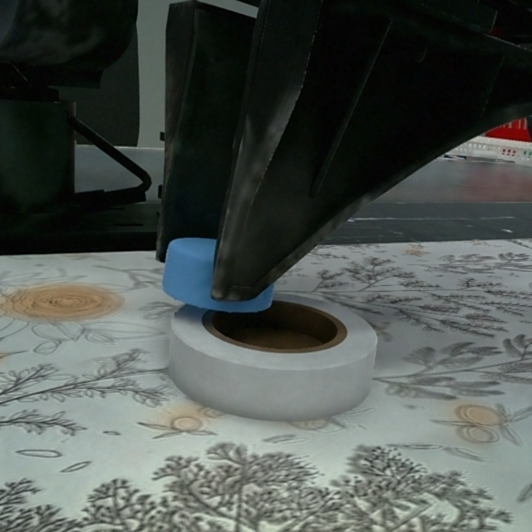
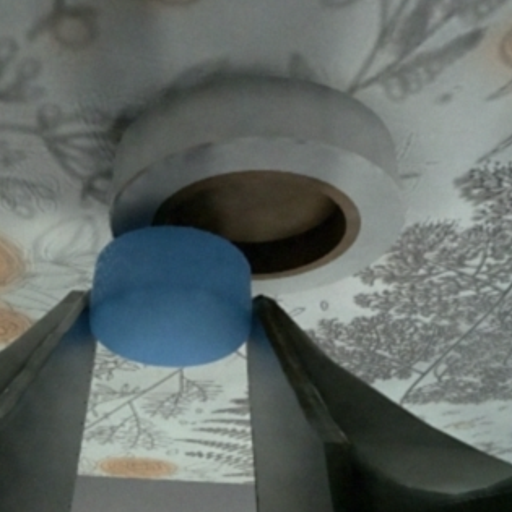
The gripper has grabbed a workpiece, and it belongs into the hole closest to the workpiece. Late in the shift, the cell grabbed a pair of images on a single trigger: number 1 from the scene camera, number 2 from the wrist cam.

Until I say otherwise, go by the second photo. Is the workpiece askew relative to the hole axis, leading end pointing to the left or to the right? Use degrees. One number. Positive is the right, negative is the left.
0
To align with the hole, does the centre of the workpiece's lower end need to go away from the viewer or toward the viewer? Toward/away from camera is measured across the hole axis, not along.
Toward
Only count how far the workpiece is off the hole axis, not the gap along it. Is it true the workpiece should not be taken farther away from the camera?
Yes
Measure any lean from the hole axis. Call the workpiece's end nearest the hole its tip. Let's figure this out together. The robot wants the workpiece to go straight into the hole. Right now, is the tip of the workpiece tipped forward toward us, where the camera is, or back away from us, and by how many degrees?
Back away from us, 7 degrees.
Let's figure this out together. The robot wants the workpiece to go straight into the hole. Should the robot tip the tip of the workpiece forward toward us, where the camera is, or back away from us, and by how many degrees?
Forward toward us, 7 degrees.
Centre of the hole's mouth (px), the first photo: [274, 323]
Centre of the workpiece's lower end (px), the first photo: [216, 295]
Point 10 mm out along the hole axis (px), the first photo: [277, 290]
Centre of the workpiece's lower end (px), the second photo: [172, 273]
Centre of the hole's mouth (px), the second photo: [254, 231]
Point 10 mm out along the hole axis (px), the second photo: [256, 276]
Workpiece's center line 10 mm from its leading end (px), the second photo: [170, 314]
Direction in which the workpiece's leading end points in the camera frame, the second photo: [0.04, -0.76, 0.65]
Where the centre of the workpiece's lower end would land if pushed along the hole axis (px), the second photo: [173, 256]
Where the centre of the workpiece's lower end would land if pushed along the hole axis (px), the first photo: [215, 308]
